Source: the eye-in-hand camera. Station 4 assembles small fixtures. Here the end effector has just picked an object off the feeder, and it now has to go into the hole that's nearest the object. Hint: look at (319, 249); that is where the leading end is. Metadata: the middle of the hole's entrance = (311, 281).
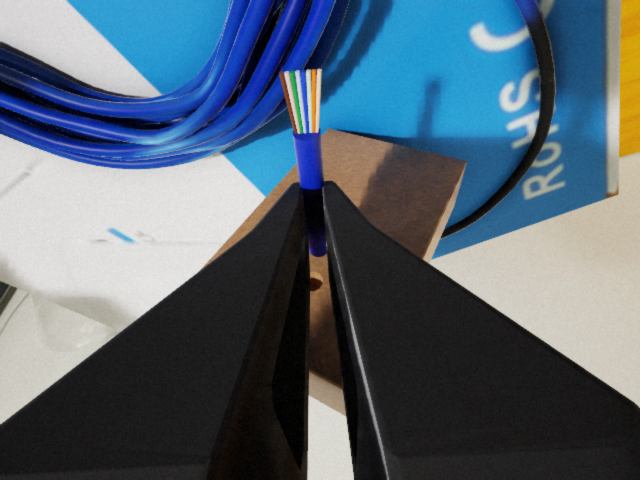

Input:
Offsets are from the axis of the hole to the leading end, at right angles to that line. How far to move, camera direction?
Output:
2 mm toward the camera.
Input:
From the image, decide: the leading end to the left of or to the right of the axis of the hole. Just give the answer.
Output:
right
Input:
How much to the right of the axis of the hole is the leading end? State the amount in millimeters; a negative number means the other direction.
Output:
4
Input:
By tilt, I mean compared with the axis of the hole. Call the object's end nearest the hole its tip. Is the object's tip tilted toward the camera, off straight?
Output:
No.
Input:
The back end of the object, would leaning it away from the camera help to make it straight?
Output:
Yes
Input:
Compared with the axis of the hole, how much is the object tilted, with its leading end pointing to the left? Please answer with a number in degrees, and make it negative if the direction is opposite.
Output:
1
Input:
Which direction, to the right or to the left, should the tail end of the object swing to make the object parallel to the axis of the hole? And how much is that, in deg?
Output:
left, 1 degree
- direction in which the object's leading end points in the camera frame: [0.06, 0.61, 0.79]
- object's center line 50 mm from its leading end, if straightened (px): (297, 91)
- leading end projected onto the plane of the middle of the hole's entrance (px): (322, 275)
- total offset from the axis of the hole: 4 mm
